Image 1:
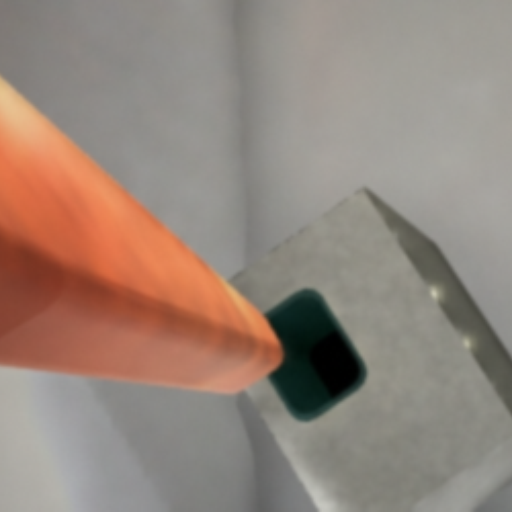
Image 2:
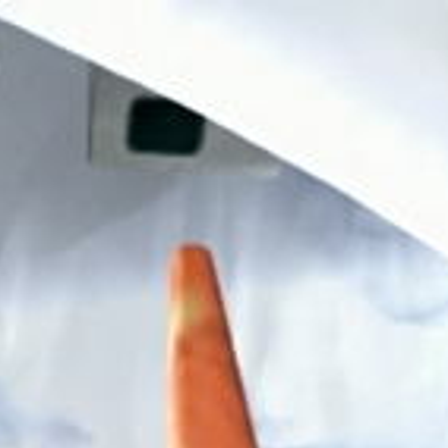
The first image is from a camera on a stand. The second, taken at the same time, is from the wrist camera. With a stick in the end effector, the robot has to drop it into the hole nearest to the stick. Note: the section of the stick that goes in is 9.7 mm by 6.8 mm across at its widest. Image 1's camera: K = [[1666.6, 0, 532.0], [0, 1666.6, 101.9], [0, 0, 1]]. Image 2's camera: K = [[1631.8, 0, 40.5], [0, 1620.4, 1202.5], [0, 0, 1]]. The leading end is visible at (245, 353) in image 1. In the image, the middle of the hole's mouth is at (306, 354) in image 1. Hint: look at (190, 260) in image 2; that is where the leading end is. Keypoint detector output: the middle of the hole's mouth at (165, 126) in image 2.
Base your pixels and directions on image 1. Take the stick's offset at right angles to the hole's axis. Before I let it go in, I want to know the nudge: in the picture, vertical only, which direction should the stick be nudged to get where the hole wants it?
Up

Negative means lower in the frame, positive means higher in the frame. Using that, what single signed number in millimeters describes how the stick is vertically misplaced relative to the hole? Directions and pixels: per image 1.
-2.5 mm
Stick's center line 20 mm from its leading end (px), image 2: (199, 341)
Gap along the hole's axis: 31.9 mm
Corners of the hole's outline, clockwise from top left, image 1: (246, 333), (311, 289), (366, 375), (300, 421)

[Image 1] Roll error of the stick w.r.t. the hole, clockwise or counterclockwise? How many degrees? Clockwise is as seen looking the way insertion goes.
1.5° clockwise
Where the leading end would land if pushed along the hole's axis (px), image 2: (186, 123)
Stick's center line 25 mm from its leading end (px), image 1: (188, 320)

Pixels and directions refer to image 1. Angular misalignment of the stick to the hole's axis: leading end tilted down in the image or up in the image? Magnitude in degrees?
1.4° down
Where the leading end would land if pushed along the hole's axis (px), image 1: (327, 376)
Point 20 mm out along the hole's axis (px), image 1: (256, 339)
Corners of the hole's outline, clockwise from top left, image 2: (133, 98), (204, 102), (197, 154), (128, 150)

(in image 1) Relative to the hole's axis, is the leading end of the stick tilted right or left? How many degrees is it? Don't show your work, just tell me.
6.1° left

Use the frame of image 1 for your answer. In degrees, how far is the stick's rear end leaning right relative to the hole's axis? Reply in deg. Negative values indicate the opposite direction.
+6.1
